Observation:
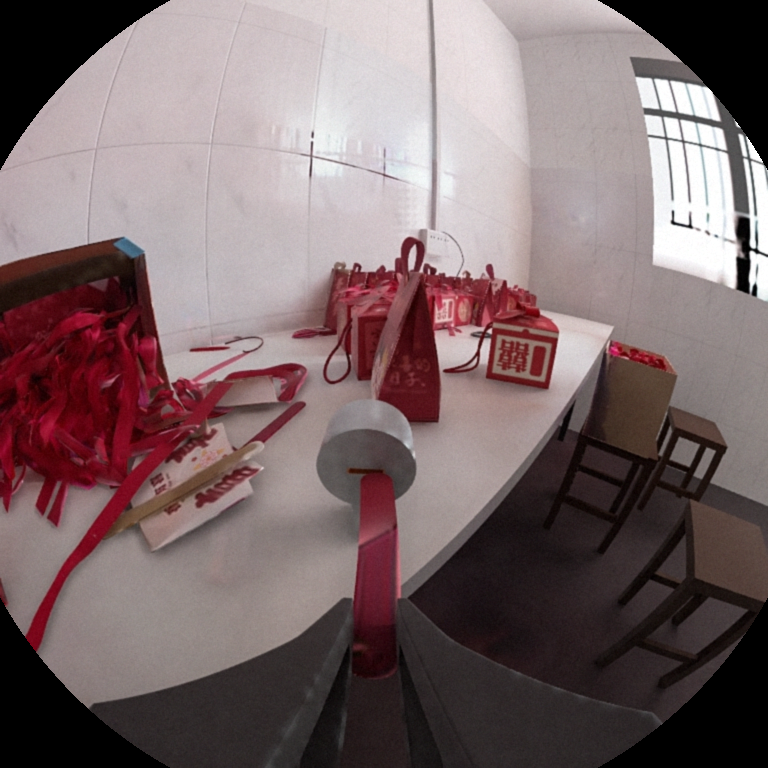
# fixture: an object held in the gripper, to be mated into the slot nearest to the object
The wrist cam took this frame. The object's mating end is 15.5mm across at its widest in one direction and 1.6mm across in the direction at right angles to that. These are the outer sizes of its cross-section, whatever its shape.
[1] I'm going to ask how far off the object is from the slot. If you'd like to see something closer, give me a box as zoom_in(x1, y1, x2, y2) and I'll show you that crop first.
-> zoom_in(310, 450, 440, 580)
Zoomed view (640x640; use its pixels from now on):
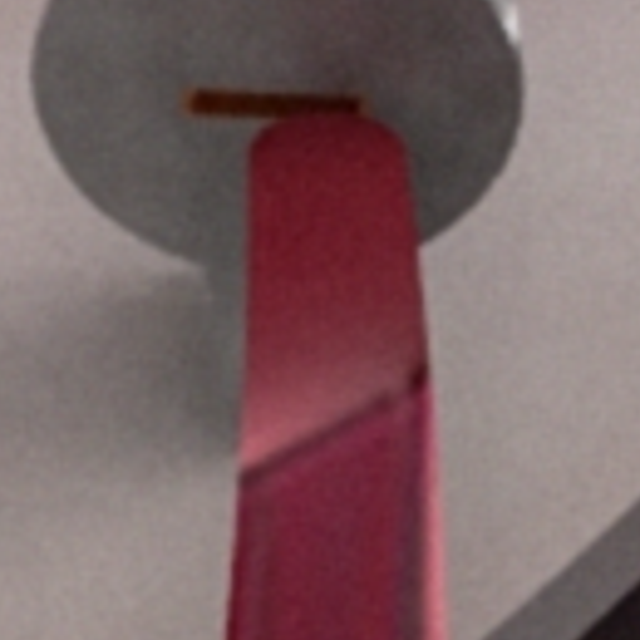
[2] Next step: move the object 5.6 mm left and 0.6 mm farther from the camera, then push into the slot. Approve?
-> Yes. It's already straight, so go ahead.
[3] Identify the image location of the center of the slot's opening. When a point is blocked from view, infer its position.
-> (275, 106)
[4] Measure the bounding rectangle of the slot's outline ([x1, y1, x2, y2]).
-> [190, 89, 360, 121]
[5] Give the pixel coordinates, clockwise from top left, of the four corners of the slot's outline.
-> (190, 89), (360, 96), (359, 121), (191, 114)
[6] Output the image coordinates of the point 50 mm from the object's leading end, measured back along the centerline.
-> (320, 530)
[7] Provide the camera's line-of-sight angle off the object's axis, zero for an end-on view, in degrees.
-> 39°
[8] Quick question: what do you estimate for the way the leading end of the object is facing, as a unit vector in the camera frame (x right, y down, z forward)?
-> [0.00, -0.37, 0.93]
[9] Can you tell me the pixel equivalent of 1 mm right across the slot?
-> 9.9
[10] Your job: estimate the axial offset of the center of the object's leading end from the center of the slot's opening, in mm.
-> 2.2 mm
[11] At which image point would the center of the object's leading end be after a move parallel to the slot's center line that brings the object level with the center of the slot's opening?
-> (331, 105)
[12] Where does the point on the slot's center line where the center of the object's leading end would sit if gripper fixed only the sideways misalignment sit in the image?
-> (274, 119)
